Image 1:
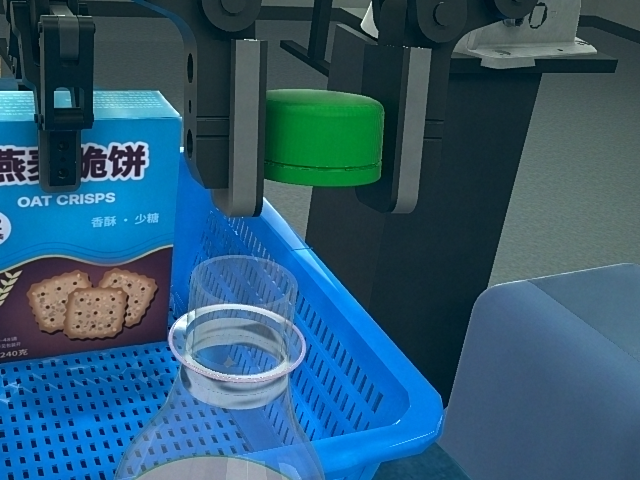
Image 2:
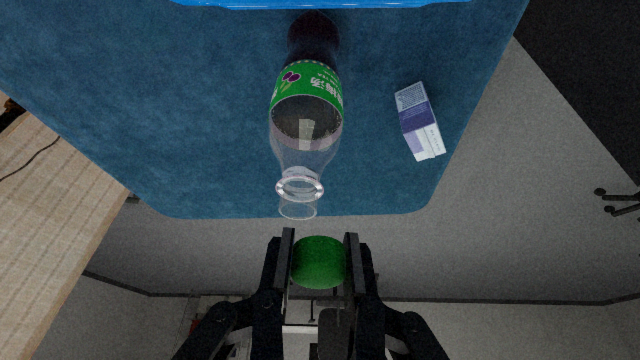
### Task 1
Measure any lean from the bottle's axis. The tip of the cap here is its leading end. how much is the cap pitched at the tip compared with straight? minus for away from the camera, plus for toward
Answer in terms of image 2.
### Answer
-11°

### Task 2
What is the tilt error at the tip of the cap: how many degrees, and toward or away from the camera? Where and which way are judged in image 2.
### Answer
11° away from the camera

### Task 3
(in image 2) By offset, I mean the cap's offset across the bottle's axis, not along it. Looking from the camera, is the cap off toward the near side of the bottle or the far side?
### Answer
Near side

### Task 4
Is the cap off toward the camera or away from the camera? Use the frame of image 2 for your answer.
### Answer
toward the camera

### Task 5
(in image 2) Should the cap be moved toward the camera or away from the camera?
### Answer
away from the camera

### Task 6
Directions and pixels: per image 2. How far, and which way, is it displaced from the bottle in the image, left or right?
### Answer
14.6 mm right
